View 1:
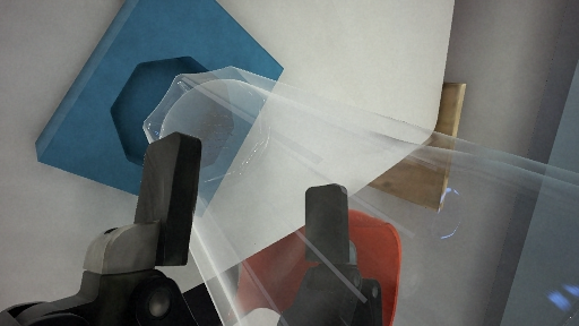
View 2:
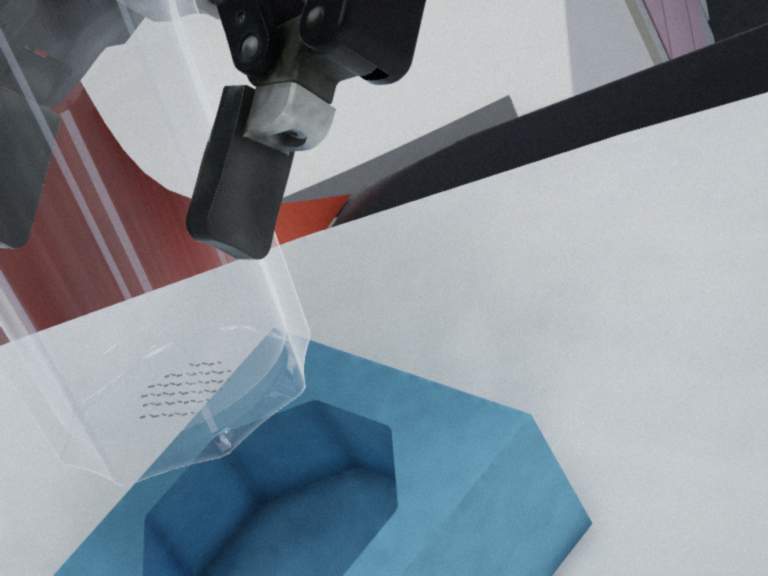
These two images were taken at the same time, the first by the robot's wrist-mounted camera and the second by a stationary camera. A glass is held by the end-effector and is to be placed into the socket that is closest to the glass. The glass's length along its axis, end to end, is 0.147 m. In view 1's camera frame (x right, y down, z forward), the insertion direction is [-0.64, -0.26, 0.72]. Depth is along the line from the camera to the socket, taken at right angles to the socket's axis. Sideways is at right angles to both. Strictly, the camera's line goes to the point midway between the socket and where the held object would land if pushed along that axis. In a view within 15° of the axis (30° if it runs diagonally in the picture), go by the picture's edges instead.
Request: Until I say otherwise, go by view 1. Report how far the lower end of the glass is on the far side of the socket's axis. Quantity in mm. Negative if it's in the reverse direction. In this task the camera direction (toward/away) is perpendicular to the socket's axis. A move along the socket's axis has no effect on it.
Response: -0.2
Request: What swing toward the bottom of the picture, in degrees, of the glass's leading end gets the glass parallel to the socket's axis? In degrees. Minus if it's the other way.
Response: +11
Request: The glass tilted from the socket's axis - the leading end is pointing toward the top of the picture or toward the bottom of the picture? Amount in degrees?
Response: 11° up
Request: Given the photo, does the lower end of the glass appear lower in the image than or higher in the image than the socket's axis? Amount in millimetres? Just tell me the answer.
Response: 0.4 mm higher
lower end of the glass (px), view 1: (213, 132)
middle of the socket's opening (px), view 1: (180, 119)
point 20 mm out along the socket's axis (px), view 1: (193, 124)
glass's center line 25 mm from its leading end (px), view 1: (235, 152)
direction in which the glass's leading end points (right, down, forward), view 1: [-0.59, -0.45, 0.67]
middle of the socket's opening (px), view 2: (267, 512)
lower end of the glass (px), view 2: (188, 399)
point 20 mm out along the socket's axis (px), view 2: (233, 463)
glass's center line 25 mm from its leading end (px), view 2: (148, 318)
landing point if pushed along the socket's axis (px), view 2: (267, 513)
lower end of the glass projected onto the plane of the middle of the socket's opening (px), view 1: (180, 119)
